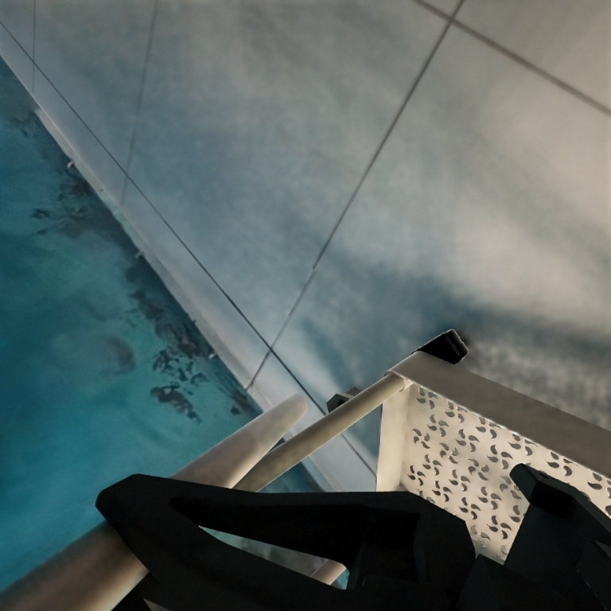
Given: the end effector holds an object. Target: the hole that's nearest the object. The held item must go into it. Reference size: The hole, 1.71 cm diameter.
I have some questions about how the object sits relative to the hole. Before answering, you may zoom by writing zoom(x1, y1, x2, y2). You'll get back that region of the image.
zoom(260, 300, 400, 440)
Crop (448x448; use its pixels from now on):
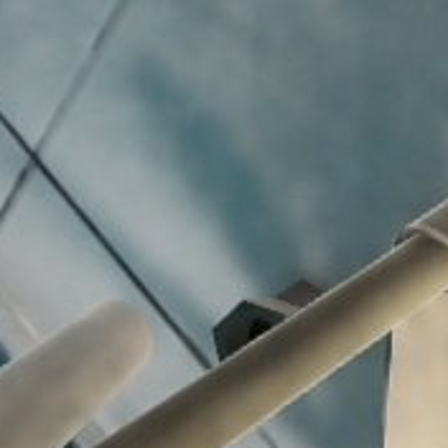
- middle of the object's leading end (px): (114, 338)
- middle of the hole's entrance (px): (252, 343)
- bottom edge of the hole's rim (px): (252, 371)
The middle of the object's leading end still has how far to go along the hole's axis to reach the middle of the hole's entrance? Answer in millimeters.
Unclear from nearly end-on: roughly 147 to 192 mm. A side view would settle it.
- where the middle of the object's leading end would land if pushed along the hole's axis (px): (278, 319)
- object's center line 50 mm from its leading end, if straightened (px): (20, 349)
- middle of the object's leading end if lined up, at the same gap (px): (74, 375)
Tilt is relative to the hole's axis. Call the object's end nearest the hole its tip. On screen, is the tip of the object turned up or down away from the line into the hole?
up
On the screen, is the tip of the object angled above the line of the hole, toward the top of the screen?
Yes
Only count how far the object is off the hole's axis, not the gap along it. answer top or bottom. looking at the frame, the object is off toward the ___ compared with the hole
top
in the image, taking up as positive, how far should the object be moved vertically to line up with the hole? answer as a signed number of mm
-7.4 mm
